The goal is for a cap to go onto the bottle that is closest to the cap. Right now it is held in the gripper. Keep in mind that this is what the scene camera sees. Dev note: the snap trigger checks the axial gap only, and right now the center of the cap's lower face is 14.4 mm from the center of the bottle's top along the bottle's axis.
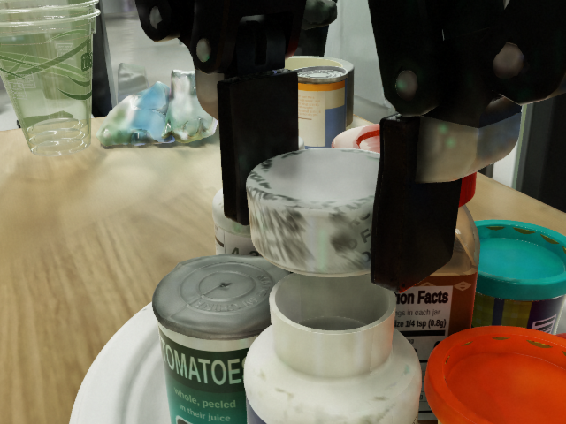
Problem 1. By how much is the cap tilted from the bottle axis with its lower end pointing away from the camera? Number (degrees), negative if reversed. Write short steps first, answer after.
Lower end at [331, 239]
10 mm back along its center line: [330, 201]
If it were straight, that would be at [331, 201]
The difference has a component of 0.4 px toward the camera
At about 1.7 px/mm, that's 0.4 / 1.7 = 0.2 mm
Its back end leans asin(0.2 / 10) = 1° that way, so its lower end points away from the camera
=> 1
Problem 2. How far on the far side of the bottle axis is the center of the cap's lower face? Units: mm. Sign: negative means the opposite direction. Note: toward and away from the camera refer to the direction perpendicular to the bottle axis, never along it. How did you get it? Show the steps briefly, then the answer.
Lower end at [331, 239], bottle at [332, 296]
Gap along the axis ≈ 14.4 mm
Pushed straight on, it lands at [330, 290]
Its miss has a component of 5.9 px away from the camera
Scale that way ≈ 2.13 px/mm
Offset = 5.9 / 2.13 = 2.8 mm
=> 2.8
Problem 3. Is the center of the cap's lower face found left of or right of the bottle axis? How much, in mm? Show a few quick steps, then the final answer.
Lower end at [331, 239], bottle at [332, 296]
Gap along the axis ≈ 14.4 mm
Pushed straight on, it lands at [330, 290]
Its miss has a component of 1.4 px left
Scale that way ≈ 4.03 px/mm
Offset = 1.4 / 4.03 = 0.3 mm
=> 0.3 mm left
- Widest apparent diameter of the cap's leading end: 159 px
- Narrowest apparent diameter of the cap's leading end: 75 px
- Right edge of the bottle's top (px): [396, 297]
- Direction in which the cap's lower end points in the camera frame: [0.04, 0.90, 0.43]
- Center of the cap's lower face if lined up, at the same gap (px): [332, 244]
